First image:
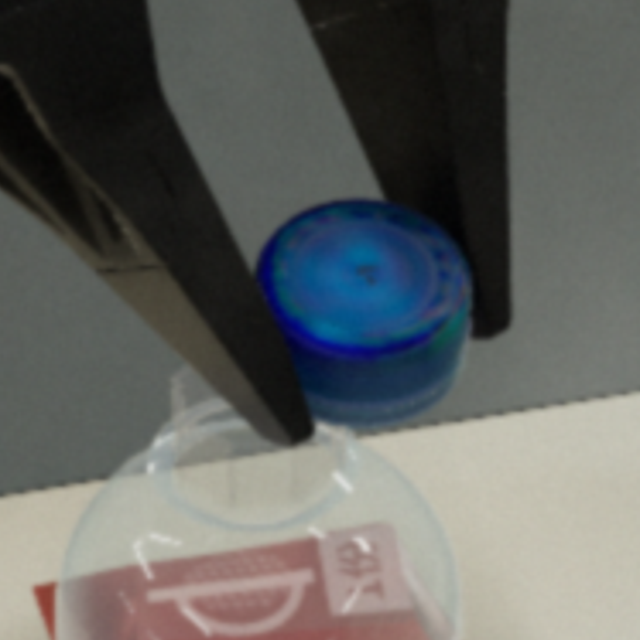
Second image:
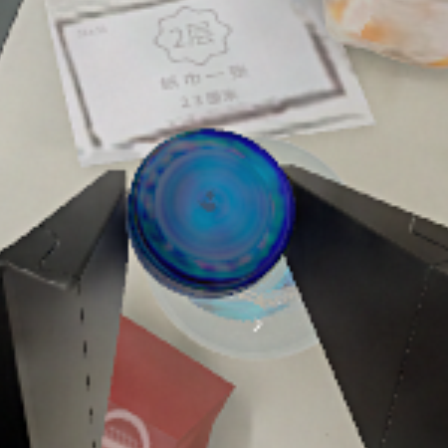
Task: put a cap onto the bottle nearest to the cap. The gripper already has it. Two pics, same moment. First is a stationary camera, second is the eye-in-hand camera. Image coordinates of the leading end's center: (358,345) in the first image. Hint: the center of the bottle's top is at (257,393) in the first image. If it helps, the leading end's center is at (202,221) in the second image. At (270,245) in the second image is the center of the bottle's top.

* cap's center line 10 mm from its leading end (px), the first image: (361,300)
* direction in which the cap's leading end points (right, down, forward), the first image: [-0.04, 0.51, 0.86]
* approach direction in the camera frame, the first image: [-0.01, 0.70, 0.72]
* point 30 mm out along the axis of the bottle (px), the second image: (297,253)
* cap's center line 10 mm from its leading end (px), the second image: (208,210)
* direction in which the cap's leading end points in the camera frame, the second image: [0.01, 0.34, 0.94]
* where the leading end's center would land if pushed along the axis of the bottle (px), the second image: (202,221)
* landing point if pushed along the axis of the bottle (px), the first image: (358,377)
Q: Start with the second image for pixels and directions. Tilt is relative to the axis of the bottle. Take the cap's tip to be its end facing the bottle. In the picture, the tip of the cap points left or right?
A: left
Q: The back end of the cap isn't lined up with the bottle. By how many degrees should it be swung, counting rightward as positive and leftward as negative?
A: -6°
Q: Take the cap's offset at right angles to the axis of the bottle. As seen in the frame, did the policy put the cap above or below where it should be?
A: Above
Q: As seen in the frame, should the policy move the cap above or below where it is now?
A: Below
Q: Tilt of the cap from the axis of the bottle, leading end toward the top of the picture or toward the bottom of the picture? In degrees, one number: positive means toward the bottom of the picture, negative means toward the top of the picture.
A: +12
